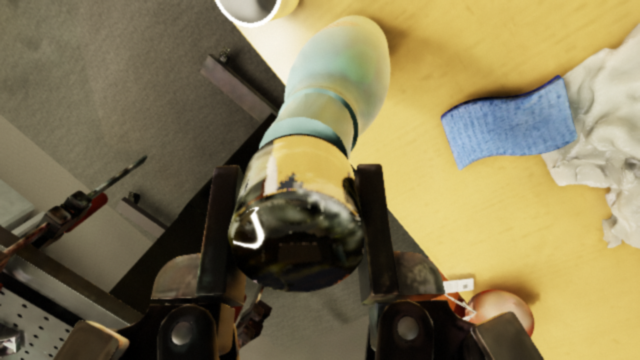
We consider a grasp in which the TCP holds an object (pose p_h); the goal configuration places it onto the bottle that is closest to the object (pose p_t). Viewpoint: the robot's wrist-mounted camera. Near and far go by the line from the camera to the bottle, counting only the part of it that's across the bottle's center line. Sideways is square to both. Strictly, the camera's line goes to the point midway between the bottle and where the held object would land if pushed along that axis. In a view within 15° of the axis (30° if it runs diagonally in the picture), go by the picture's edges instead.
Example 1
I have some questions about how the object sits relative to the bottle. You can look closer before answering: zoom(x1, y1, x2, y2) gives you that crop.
zoom(190, 60, 440, 310)
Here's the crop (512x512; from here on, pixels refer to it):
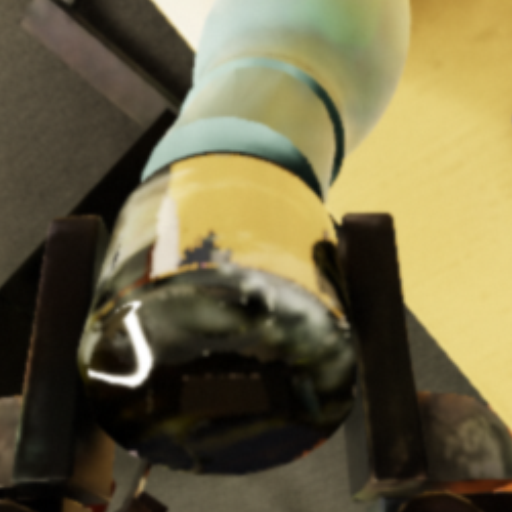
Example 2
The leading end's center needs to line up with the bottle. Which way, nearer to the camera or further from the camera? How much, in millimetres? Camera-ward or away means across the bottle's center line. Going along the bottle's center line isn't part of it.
Nearer, 5.2 mm
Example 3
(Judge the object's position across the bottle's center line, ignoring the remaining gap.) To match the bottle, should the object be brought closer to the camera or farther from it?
Closer
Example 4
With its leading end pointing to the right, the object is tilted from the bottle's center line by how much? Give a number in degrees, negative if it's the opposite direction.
-13
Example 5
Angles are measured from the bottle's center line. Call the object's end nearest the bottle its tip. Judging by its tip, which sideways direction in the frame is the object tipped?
Left
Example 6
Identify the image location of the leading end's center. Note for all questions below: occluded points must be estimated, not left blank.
(225, 246)
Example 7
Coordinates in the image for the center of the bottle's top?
(231, 207)
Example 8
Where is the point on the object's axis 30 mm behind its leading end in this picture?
(224, 372)
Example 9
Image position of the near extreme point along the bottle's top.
(267, 126)
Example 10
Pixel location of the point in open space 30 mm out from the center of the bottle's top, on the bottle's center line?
(184, 305)
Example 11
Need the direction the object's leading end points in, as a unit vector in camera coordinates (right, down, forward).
[-0.05, -0.56, 0.83]
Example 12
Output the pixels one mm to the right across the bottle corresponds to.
5.8
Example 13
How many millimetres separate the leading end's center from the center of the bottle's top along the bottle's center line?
3.8 mm
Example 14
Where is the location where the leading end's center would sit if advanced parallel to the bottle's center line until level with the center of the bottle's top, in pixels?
(229, 235)
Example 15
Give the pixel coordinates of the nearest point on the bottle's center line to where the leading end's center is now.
(226, 217)
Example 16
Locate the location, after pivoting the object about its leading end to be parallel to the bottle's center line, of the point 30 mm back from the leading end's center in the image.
(177, 356)
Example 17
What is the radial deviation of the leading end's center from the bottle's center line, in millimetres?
5.5 mm
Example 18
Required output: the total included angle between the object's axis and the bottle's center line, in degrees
13°
